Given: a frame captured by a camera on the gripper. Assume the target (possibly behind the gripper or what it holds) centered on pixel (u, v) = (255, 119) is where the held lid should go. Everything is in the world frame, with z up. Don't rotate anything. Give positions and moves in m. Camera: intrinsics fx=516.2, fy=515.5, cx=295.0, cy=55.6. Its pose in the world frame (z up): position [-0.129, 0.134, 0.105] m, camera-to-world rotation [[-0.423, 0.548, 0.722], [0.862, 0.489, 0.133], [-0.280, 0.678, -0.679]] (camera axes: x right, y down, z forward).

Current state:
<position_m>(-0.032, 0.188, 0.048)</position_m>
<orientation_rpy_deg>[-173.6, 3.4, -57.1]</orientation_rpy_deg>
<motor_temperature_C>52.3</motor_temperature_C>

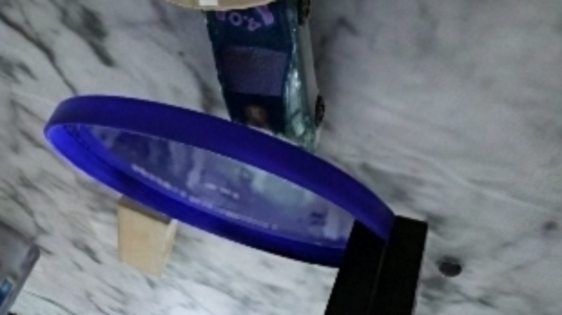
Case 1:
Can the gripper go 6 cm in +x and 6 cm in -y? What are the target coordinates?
(0.028, 0.128, 0.048)
